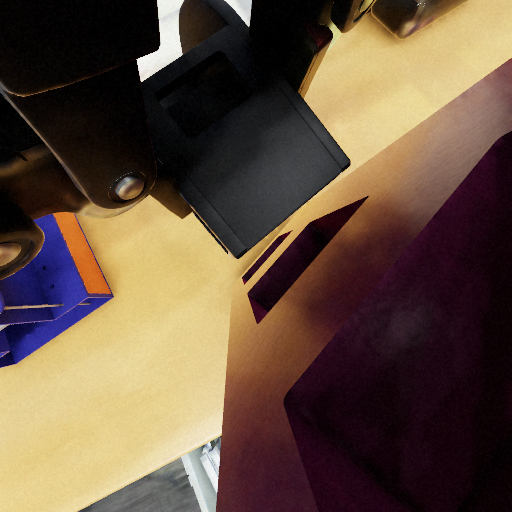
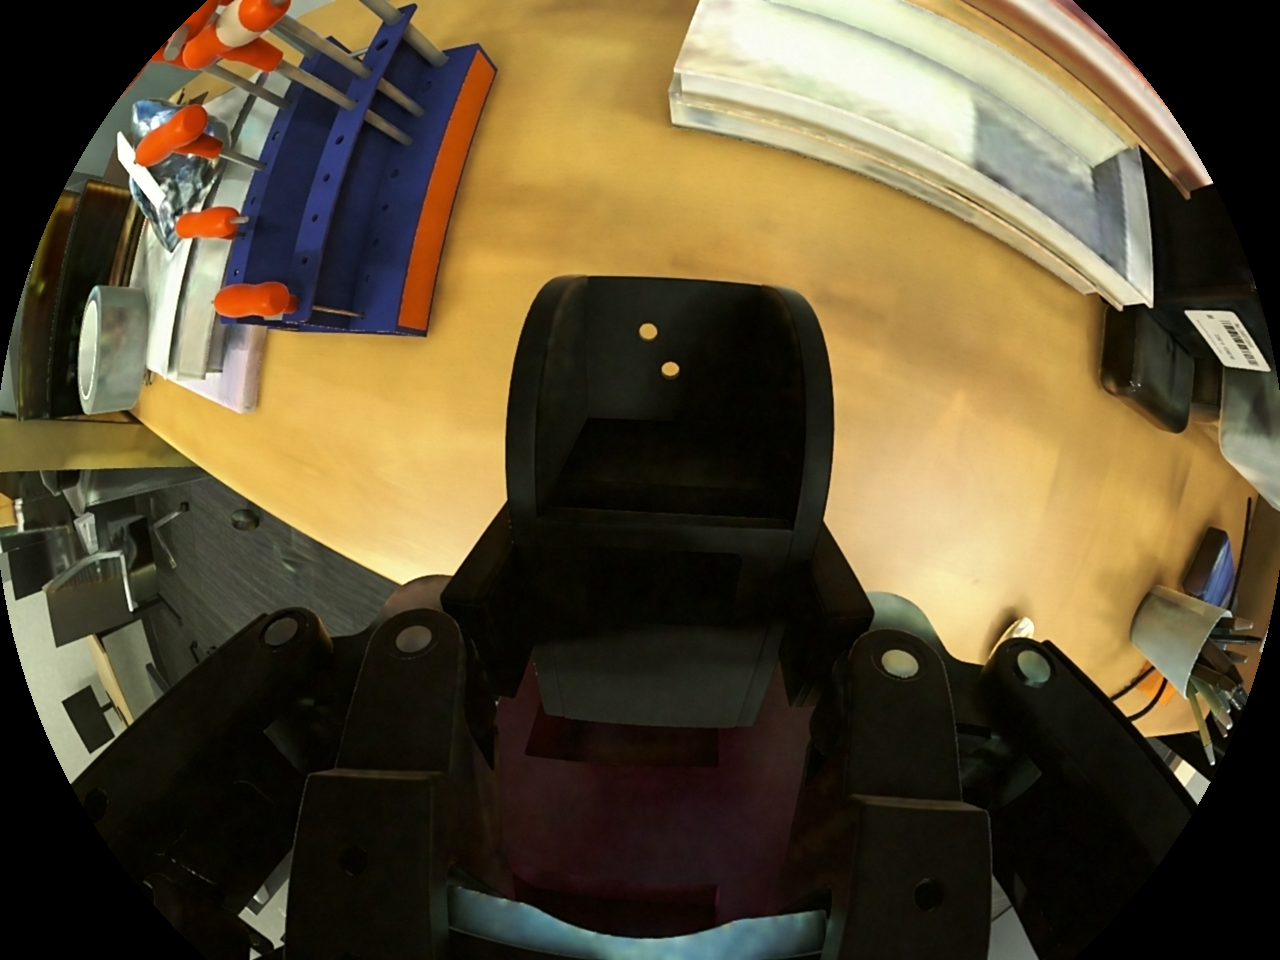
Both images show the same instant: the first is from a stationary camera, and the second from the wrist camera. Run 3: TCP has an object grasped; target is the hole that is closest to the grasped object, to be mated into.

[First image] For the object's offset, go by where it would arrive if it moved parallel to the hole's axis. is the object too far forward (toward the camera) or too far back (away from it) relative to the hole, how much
too far back, 4.8 mm
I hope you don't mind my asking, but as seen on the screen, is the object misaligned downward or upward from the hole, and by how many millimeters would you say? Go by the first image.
Upward, 6.1 mm
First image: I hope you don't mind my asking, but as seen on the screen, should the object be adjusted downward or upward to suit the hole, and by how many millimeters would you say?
Downward, 6.1 mm
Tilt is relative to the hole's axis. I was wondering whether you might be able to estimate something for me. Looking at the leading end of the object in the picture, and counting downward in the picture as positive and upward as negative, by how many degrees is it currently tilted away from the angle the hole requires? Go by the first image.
+8°
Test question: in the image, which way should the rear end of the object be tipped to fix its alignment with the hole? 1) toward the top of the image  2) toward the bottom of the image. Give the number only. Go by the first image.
2
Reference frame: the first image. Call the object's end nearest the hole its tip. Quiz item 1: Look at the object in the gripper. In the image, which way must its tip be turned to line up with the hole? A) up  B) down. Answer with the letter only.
A
